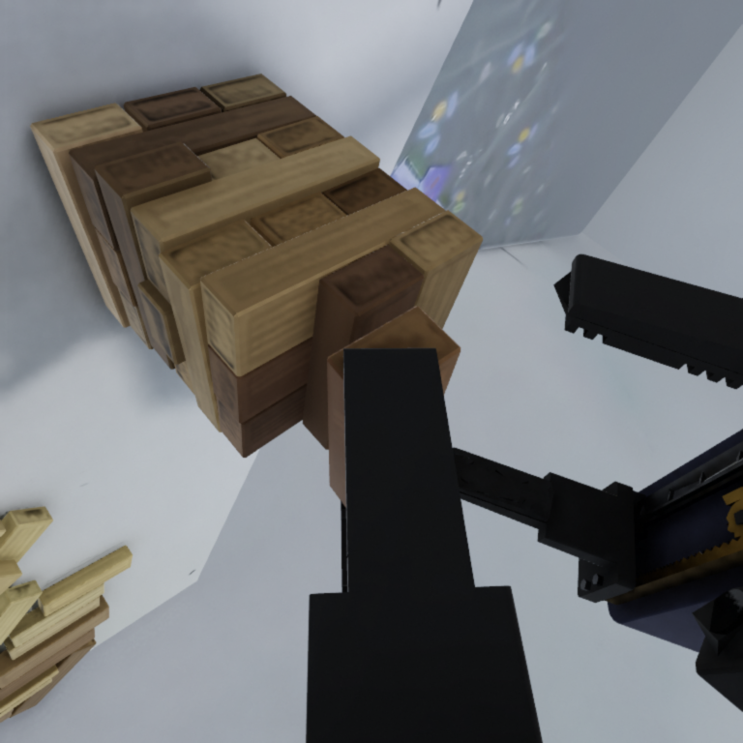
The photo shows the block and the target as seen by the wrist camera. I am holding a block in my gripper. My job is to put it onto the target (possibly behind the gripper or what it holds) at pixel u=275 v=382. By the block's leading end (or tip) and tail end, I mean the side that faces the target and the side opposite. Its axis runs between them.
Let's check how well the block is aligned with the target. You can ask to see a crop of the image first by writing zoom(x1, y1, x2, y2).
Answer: zoom(130, 230, 450, 550)
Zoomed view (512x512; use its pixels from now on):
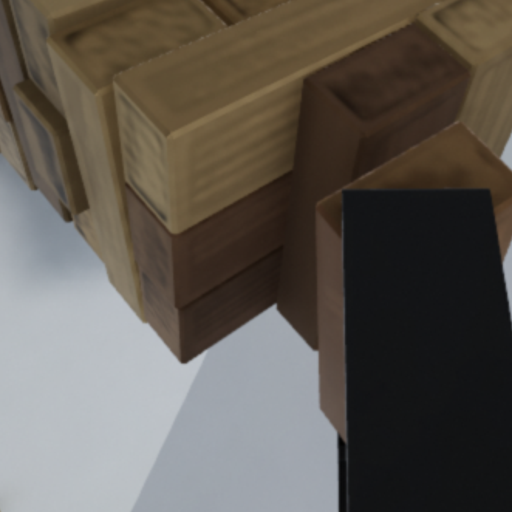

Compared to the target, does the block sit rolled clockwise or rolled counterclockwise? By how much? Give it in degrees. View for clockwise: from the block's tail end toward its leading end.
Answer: counterclockwise, 7°

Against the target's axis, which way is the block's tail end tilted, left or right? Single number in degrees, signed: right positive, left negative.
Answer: -4

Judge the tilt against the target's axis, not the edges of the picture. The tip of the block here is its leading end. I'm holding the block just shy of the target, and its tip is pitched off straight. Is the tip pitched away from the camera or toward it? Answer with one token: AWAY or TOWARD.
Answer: AWAY

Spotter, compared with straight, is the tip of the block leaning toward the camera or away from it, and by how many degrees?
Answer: Away from the camera, 4°

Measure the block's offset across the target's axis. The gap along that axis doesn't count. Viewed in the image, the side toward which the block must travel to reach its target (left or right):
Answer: Left

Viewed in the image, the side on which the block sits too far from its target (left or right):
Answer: Right

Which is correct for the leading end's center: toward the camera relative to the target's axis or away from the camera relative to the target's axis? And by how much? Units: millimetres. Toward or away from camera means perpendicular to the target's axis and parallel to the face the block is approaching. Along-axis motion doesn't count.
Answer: toward, 2.7 mm

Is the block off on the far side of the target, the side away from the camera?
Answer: No
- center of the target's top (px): (233, 243)
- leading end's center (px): (375, 290)
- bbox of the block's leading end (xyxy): [312, 116, 460, 406]
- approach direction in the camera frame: [-0.67, -0.67, 0.32]
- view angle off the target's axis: 65°
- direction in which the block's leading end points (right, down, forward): [-0.61, -0.69, 0.39]
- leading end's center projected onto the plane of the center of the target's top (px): (280, 191)
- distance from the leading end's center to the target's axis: 11.5 mm
